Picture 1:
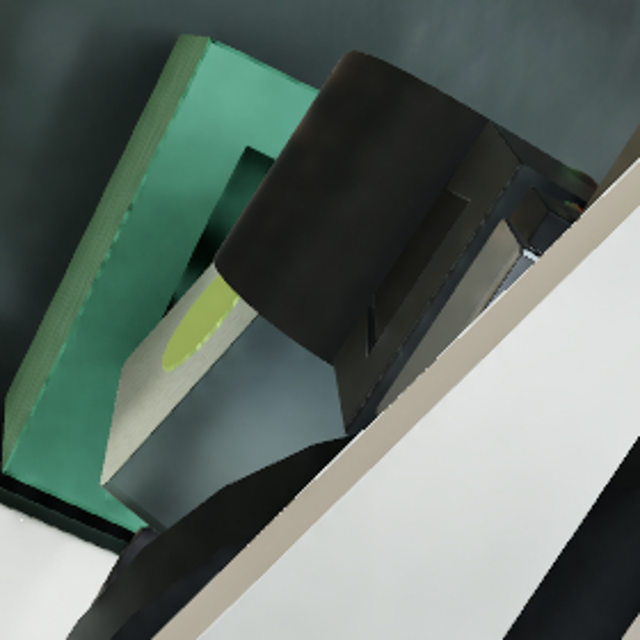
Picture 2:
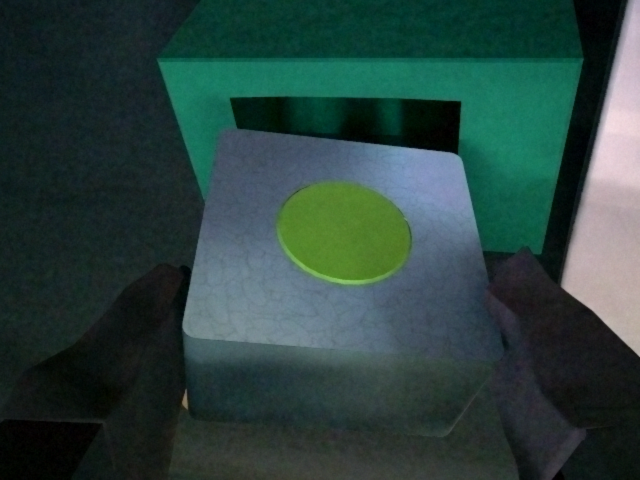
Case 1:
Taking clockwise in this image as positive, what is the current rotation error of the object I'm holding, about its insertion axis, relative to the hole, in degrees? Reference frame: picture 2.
+14°
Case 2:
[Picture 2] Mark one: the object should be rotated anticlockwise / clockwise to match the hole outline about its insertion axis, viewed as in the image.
anticlockwise
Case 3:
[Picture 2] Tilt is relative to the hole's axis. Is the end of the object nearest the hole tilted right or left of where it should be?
left
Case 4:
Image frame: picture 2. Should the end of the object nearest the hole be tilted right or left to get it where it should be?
right
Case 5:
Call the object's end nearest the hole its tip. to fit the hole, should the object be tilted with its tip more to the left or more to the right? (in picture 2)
right
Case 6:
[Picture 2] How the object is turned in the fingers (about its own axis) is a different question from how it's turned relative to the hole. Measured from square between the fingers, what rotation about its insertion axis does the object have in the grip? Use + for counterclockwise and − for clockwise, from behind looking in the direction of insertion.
-10°
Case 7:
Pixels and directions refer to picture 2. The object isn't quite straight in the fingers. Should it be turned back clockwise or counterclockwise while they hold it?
It should be turned back counterclockwise, 10 degrees.
